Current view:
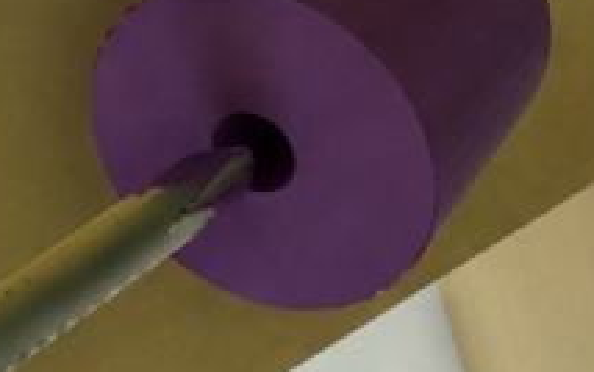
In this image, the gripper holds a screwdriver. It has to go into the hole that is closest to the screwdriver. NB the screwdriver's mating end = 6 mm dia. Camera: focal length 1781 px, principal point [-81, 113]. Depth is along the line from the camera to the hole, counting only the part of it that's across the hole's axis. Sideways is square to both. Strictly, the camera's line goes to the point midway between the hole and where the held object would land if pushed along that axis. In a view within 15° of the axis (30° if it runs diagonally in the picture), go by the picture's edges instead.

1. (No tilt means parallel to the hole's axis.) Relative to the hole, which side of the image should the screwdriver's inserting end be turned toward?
Left
